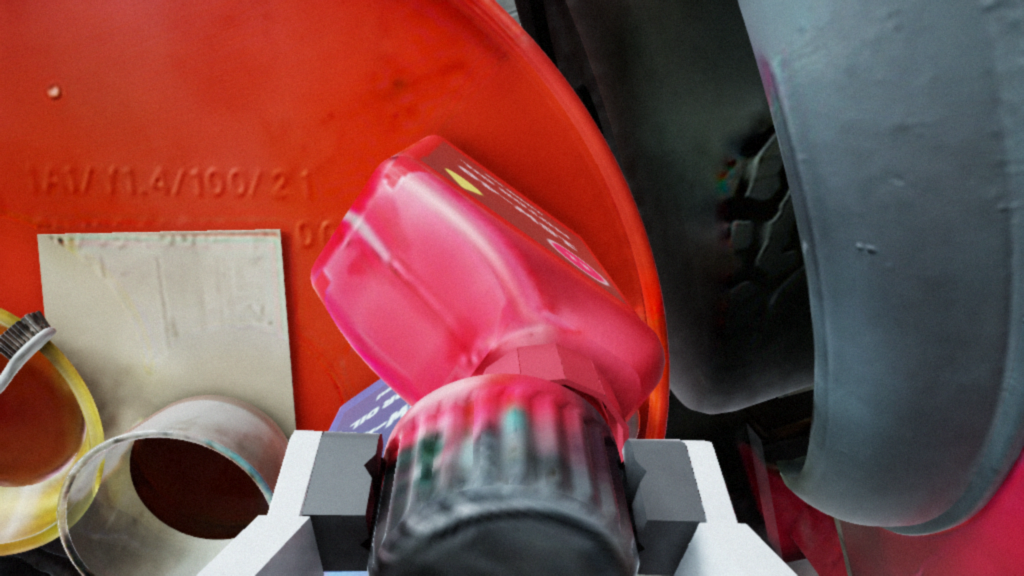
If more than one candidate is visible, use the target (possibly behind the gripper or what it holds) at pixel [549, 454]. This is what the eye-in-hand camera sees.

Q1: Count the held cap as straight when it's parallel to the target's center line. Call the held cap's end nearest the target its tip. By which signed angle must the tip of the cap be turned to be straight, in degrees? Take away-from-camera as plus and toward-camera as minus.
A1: +9°
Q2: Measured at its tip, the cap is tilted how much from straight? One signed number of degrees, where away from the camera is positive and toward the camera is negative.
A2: -9°
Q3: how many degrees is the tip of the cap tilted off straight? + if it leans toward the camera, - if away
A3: +9°
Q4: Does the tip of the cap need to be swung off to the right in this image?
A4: No.
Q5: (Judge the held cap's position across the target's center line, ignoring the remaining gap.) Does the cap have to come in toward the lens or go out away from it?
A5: out
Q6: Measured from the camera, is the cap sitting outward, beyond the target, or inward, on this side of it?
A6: Inward
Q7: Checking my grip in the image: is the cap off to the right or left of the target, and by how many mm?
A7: Left, 10.5 mm
